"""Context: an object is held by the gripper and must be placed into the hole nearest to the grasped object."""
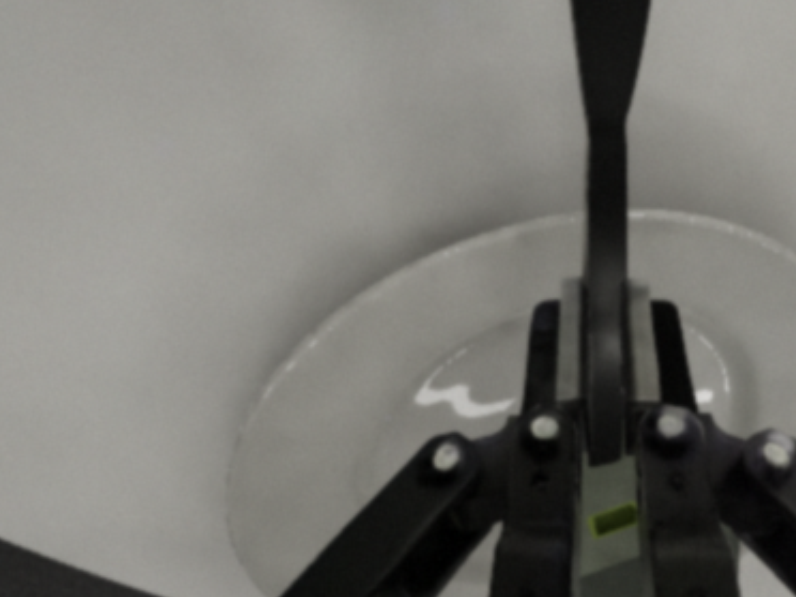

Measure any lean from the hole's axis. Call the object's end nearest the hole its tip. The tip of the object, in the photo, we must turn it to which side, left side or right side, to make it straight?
right
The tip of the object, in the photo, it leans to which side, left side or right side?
left
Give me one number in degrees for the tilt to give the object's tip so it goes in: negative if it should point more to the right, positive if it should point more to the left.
-7°
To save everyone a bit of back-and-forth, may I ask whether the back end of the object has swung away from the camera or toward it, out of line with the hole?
Toward
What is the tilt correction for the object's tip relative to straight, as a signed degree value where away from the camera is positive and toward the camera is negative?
-2°
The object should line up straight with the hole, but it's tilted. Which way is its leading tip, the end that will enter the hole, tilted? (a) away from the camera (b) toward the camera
a
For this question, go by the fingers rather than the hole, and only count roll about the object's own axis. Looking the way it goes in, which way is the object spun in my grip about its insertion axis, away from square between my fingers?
Counterclockwise
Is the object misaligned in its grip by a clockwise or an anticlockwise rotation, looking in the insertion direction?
Anticlockwise
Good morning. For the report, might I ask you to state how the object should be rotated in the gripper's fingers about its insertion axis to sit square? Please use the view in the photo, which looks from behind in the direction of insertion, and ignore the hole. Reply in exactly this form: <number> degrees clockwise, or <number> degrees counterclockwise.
14 degrees clockwise
